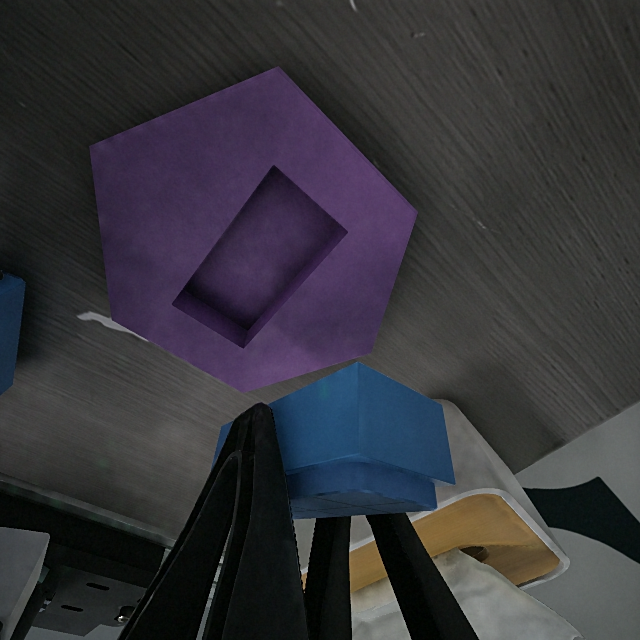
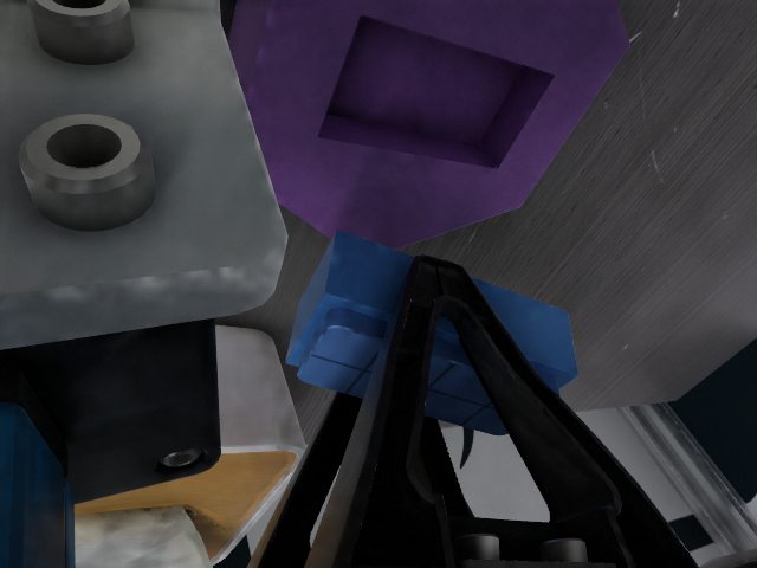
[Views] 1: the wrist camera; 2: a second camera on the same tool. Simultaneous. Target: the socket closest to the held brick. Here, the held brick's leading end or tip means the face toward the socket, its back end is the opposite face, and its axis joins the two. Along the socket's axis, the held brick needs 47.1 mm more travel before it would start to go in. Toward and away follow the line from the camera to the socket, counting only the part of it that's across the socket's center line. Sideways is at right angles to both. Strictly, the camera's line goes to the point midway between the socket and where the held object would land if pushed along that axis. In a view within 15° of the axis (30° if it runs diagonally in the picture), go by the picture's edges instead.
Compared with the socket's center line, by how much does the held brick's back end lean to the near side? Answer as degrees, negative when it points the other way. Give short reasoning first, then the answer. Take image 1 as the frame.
If it were straight, the held brick would be seen about 46° from end-on
It's seen about 70° from end-on
Its back end leans 70 - 46 = 24° to the far side, so its leading end points to the near side
So: -24

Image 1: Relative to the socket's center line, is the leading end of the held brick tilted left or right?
Right

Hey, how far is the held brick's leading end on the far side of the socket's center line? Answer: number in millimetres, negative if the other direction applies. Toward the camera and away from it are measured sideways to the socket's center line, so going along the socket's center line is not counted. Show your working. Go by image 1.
Image 1: leading end at (318, 416), socket at (256, 269)
Image 2: leading end at (430, 307), socket at (441, 104)
Let g be the gap along the axis, d the offset away from image 1's camera, and s the offset to the right in image 1
s ≈ 23.4 mm
In image 1 it looks 36.3 mm out along the axis: 0.38 g + 0.9 d - 0.23 s = 36.3
In image 2 it looks 37.9 mm out along the axis: 0.64 g - 0.33 d + 0.69 s = 37.9
Solving: g = 47.5 mm, d = 26.2 mm
So: 26.2
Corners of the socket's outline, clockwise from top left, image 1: (273, 164), (348, 232), (243, 349), (171, 304)
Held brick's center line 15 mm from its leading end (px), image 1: (314, 470)
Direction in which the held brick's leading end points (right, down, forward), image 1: [0.06, -0.80, 0.60]
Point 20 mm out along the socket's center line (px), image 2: (471, 143)
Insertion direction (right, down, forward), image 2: [-0.33, -0.72, 0.61]
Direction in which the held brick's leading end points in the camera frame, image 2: [0.09, -0.76, 0.64]
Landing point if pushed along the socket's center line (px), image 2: (372, 197)
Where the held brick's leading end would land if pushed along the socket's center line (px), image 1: (311, 332)

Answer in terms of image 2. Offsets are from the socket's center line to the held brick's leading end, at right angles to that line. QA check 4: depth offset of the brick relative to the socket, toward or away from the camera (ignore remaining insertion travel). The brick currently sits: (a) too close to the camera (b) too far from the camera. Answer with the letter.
b

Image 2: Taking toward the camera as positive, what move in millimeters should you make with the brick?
14.9 mm

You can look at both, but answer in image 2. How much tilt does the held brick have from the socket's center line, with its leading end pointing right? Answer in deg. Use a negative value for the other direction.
22

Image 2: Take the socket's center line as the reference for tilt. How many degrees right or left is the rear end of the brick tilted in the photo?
22° left.
